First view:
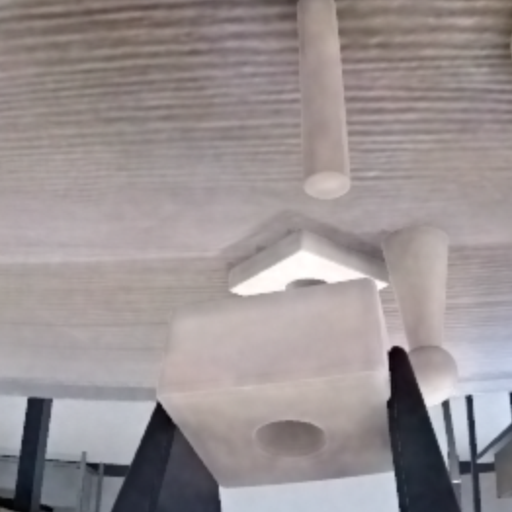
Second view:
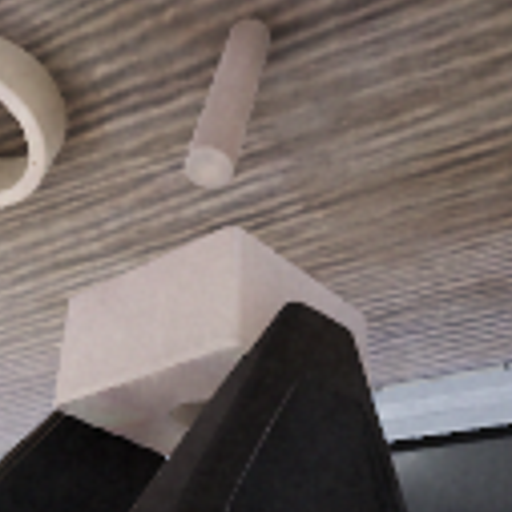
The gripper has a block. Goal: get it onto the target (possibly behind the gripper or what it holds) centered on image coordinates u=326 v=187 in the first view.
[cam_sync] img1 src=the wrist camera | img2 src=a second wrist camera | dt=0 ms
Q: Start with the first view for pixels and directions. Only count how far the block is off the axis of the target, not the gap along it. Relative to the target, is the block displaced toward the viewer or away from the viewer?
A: Toward the viewer
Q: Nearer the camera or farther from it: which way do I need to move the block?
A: Farther from it.
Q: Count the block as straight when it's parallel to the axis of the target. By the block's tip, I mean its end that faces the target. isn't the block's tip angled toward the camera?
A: no
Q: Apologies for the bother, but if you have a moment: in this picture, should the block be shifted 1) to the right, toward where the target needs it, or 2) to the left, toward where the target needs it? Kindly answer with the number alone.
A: 1
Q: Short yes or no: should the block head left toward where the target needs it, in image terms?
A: No
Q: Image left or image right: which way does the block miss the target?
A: Image left
